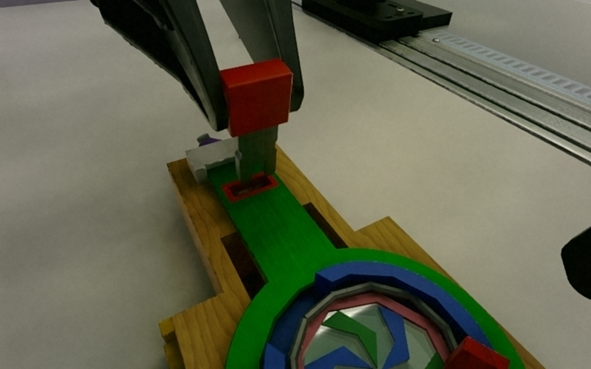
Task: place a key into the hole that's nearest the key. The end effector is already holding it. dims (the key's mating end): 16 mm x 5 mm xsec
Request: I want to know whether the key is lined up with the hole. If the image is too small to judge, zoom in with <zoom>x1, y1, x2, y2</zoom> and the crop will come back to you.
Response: <zoom>120, 30, 350, 260</zoom>
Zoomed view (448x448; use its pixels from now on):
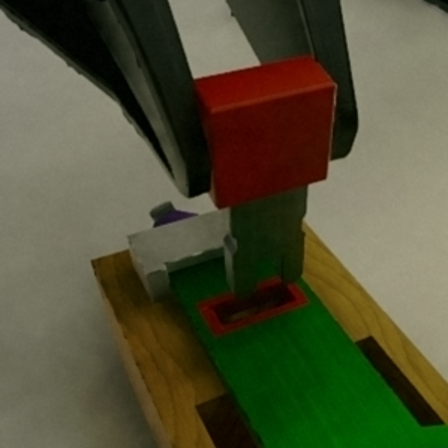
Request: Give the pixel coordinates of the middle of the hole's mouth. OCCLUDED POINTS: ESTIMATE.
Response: [253, 303]
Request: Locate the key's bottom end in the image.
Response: [265, 288]
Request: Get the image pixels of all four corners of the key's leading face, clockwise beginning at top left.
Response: [231, 293], [291, 273], [298, 284], [237, 304]
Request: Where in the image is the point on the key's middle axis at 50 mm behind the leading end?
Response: [263, 91]
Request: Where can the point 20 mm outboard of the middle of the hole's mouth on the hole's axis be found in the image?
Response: [246, 231]
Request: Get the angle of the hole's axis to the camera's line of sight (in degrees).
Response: 48 deg
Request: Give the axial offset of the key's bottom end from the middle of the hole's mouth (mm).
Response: 5 mm
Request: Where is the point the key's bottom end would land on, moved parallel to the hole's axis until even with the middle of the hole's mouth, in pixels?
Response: [266, 304]
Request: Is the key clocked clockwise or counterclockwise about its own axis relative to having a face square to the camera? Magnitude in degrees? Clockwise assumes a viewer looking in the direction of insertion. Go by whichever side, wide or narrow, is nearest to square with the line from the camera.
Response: counterclockwise, 23 deg
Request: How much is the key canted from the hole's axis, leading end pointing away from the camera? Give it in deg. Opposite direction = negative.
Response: 10
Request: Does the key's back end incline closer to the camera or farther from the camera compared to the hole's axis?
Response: closer
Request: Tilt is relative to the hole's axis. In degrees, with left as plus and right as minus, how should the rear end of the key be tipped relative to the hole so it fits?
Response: +2°
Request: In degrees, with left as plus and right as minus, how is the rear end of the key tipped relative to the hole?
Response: -2°
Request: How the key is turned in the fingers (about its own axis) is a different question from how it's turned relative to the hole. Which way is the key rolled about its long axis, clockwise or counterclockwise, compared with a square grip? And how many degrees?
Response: 0 deg
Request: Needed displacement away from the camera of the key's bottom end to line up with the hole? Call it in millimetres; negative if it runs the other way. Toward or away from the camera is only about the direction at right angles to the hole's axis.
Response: 1
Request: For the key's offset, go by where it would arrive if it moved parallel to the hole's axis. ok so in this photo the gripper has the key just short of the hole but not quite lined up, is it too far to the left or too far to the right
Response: too far to the right
